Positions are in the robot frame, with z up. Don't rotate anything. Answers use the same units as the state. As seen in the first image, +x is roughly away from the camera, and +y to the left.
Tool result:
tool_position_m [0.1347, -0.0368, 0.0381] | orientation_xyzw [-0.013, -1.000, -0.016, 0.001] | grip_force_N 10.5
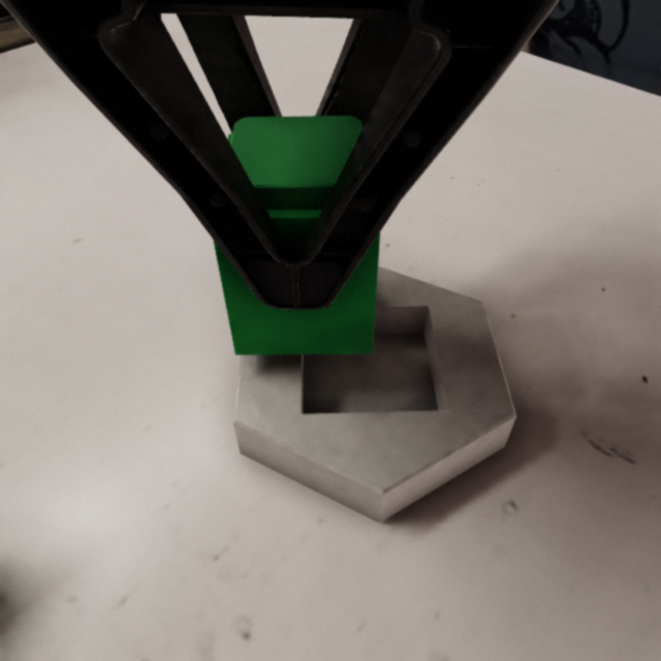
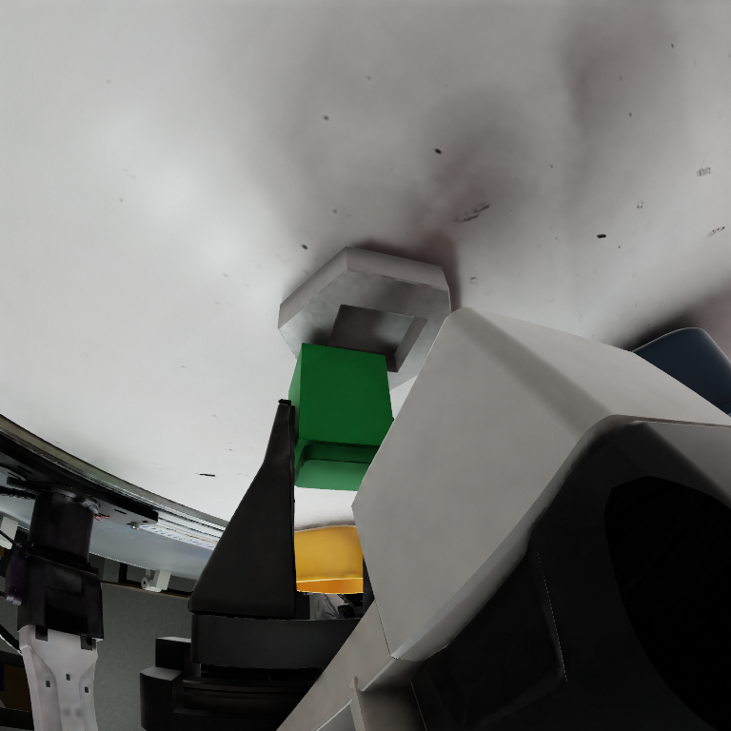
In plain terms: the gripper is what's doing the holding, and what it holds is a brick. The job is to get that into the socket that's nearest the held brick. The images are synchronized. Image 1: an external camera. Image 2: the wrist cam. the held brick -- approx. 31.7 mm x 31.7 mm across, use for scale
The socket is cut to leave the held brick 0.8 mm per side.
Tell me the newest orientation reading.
[-0.013, -1.000, -0.016, 0.001]

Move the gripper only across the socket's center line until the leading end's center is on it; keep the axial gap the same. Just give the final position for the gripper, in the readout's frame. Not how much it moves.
[0.1231, -0.0522, 0.0381]
